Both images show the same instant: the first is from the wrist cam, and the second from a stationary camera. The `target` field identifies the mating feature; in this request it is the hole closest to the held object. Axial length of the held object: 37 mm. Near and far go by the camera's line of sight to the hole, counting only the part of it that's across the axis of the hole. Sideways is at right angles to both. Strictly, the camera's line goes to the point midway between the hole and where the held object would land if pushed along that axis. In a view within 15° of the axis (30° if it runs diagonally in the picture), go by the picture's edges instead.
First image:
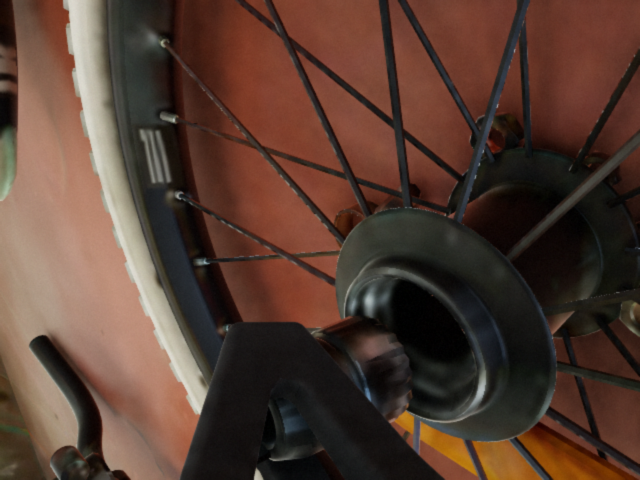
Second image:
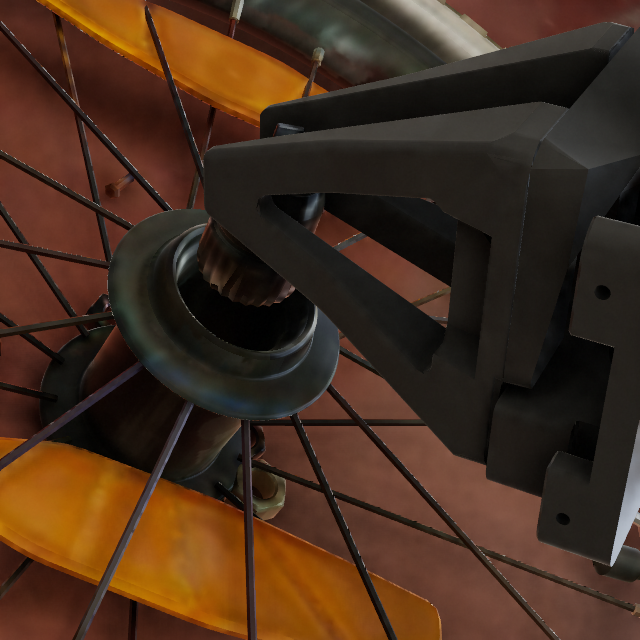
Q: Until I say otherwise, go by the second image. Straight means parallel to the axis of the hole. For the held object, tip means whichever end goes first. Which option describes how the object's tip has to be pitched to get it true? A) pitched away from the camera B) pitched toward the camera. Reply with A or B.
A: A

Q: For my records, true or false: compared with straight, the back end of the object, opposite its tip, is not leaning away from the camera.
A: False

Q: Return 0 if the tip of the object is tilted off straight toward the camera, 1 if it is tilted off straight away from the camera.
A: 0

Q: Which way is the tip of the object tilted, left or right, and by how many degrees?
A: Right, 11 degrees

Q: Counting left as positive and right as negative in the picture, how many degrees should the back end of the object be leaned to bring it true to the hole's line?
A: -11°

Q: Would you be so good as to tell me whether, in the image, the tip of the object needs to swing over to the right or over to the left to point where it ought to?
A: It needs to swing 11° over to the left.

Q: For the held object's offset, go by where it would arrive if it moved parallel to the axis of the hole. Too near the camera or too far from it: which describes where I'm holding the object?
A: Too near the camera.

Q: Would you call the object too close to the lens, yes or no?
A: Yes

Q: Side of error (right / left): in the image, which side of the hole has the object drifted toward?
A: Left
